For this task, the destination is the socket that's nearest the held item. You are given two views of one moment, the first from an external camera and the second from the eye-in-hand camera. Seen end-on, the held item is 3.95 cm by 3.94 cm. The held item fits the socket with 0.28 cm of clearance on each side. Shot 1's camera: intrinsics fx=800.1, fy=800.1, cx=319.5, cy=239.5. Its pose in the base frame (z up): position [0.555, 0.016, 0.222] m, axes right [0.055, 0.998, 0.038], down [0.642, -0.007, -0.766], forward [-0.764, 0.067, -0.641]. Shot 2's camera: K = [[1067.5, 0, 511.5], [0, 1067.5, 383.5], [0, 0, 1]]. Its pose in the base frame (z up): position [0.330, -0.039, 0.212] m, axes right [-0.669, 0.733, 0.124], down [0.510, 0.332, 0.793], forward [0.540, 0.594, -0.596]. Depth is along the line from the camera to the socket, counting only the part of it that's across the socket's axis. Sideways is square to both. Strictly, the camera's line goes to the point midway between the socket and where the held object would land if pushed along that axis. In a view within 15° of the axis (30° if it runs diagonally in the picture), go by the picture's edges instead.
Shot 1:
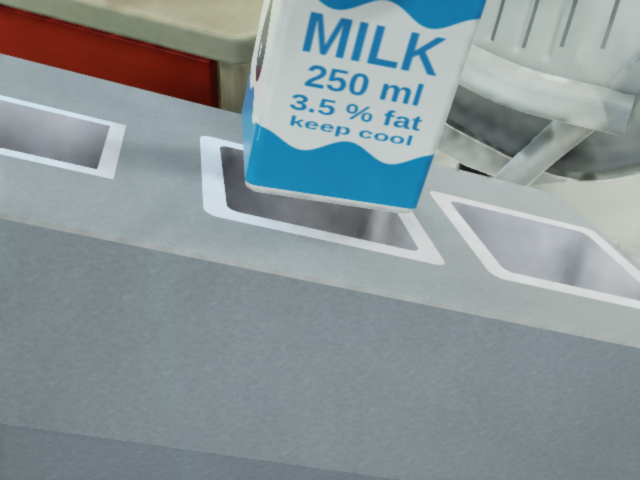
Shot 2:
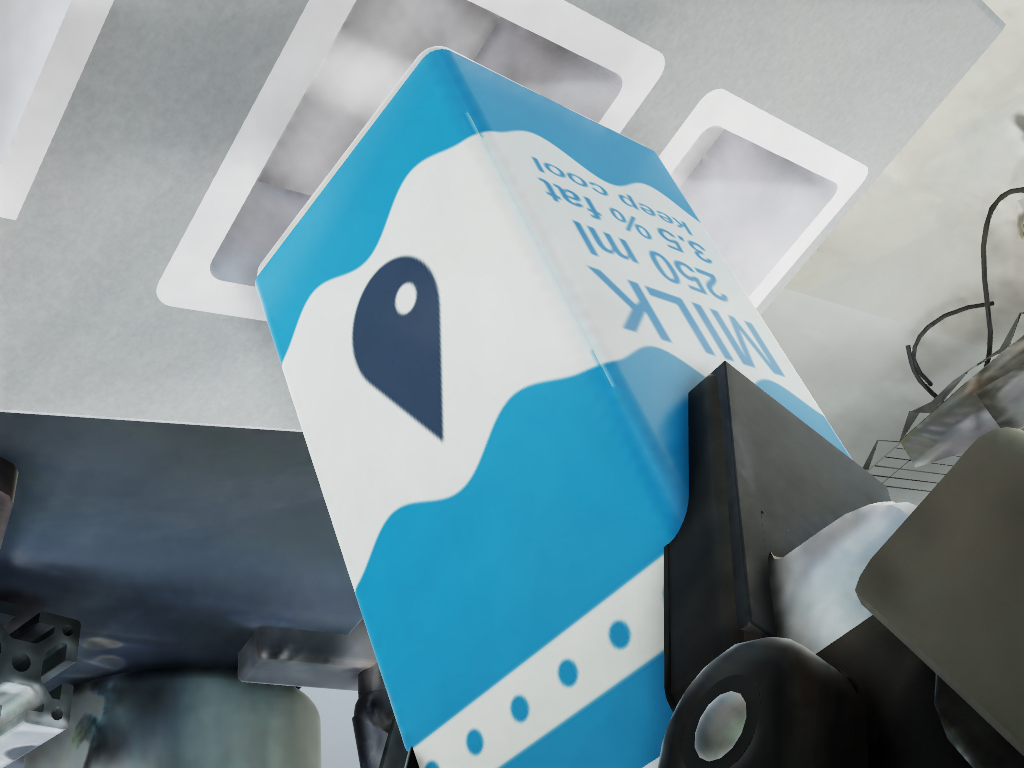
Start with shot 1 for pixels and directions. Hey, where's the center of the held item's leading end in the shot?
(321, 166)

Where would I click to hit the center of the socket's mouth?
(313, 194)

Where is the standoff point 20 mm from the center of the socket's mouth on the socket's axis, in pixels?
(337, 117)

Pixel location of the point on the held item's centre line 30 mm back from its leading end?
(353, 47)

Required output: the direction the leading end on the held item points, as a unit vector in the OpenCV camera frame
[-0.23, 0.83, 0.51]

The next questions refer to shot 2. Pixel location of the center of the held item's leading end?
(453, 205)

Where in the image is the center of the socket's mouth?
(426, 173)

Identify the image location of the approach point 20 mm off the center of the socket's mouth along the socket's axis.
(501, 267)

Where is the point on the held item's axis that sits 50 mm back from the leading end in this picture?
(612, 536)

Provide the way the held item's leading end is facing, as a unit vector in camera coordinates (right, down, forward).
[-0.36, -0.77, 0.53]

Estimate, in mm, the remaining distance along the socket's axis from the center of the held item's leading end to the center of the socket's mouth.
7.4 mm

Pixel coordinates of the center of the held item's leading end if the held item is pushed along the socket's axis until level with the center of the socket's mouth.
(427, 172)

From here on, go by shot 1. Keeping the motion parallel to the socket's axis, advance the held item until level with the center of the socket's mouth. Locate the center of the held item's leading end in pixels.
(312, 194)

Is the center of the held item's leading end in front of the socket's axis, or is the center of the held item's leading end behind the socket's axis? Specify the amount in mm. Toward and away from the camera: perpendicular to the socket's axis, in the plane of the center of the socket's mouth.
behind, 0.1 mm

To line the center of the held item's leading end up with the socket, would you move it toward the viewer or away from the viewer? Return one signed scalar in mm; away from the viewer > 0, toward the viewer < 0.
-0.1

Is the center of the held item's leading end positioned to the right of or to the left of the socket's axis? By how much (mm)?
left, 0.1 mm

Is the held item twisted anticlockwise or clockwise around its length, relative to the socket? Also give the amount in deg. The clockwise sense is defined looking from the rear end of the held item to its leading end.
clockwise, 0.5°

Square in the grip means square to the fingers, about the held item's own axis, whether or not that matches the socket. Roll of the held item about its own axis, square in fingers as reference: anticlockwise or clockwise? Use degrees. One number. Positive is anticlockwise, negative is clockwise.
+0.4

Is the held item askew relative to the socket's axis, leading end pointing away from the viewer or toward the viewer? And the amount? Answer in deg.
away, 9.4°

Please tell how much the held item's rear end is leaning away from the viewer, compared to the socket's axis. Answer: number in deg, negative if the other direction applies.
-9.4

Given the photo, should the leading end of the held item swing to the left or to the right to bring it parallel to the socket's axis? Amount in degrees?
left, 2.5°
